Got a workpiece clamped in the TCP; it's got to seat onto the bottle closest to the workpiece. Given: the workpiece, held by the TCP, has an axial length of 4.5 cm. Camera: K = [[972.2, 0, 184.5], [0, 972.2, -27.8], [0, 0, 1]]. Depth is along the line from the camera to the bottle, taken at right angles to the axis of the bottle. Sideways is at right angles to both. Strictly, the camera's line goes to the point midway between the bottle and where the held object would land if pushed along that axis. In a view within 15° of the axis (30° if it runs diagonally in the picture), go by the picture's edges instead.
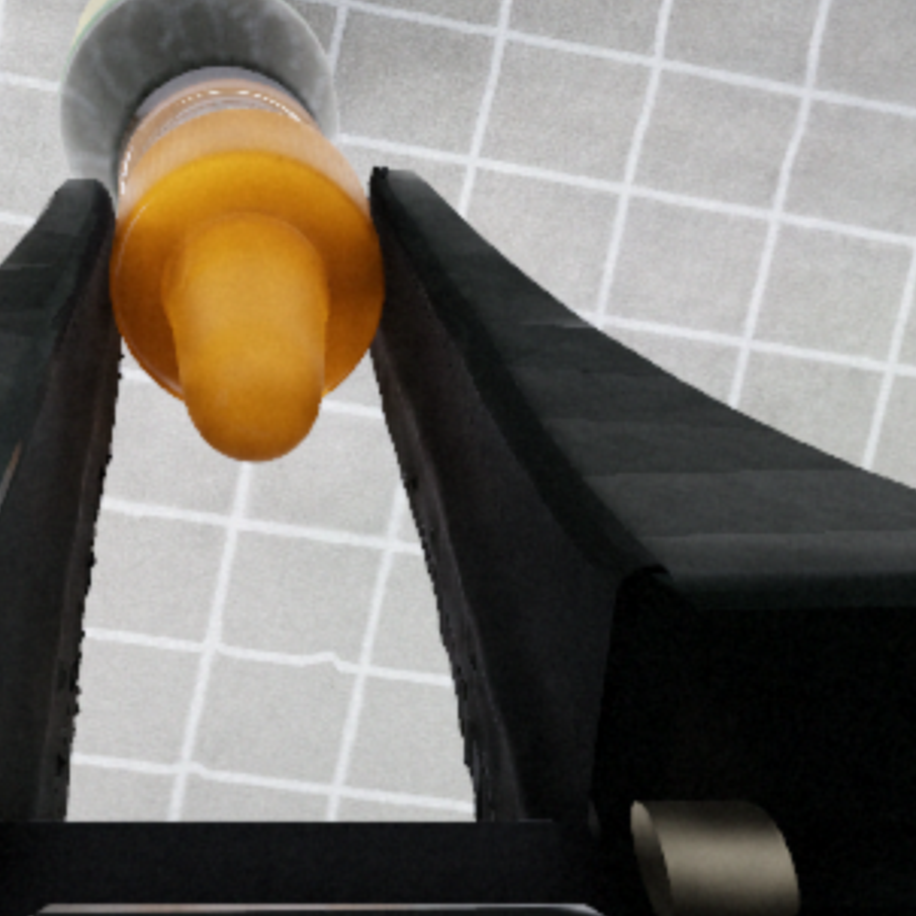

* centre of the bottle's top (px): (230, 192)
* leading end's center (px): (243, 231)
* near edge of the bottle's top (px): (197, 109)
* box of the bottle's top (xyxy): [140, 103, 319, 281]
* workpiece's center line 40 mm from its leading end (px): (252, 390)
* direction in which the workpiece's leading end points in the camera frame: [0.04, -0.07, 1.00]
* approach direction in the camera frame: [-0.07, -0.06, 1.00]
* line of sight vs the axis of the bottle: 17.8°
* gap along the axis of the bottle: 17.5 mm
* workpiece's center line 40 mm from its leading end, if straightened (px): (305, 388)
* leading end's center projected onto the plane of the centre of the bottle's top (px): (227, 190)
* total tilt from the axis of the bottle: 6.4°
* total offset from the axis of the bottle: 0.6 mm
